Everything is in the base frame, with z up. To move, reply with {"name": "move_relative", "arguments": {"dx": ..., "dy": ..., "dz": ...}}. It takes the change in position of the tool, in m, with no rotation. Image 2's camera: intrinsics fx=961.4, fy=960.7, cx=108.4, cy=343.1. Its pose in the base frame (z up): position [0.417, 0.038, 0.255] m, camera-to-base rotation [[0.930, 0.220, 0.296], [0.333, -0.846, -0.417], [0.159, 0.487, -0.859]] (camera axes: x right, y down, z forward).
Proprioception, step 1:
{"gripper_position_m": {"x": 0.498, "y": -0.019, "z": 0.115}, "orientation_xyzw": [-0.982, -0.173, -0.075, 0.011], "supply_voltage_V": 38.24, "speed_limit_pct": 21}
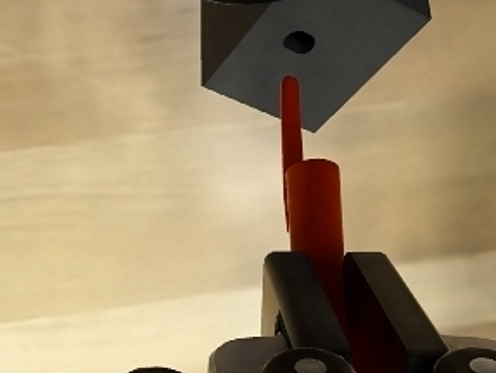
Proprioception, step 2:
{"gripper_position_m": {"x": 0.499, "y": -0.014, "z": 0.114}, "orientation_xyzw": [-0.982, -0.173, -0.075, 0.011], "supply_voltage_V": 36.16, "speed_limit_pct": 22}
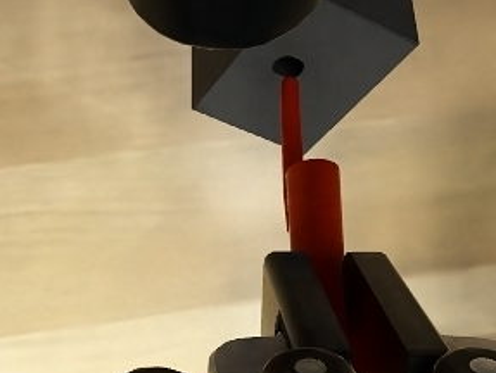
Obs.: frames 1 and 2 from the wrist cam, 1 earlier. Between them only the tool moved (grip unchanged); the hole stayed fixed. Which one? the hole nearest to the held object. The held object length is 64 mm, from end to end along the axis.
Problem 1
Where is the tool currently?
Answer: {"x": 0.499, "y": -0.014, "z": 0.114}
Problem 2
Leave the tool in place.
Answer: {"name": "move_relative", "arguments": {"dx": 0.000, "dy": 0.000, "dz": 0.000}}
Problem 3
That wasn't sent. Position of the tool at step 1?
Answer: {"x": 0.498, "y": -0.019, "z": 0.115}
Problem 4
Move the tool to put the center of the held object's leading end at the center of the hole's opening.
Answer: {"name": "move_relative", "arguments": {"dx": 0.000, "dy": 0.002, "dz": -0.002}}
